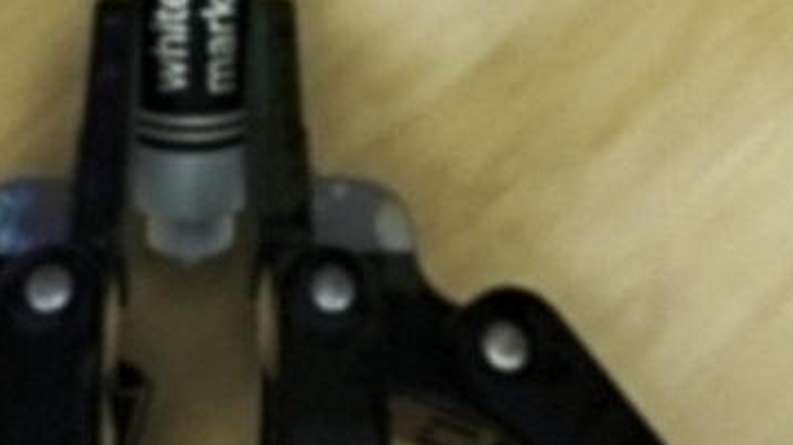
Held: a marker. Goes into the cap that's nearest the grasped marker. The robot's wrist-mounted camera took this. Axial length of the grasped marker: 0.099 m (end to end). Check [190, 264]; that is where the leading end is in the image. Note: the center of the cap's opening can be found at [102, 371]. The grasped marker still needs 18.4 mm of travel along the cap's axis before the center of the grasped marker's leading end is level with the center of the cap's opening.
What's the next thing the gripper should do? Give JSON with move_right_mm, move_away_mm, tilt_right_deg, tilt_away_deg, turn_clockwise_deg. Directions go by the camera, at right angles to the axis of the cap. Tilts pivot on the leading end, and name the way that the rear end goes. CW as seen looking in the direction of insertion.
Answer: {"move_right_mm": -8.8, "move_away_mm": -1.1, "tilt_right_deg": 14, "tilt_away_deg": 13, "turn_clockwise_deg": 0}

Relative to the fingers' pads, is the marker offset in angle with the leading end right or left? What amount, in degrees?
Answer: Right, 1°

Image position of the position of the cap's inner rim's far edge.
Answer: [107, 356]

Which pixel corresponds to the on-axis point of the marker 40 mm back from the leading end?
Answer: [192, 10]

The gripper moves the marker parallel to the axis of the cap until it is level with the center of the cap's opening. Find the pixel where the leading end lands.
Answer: [158, 383]
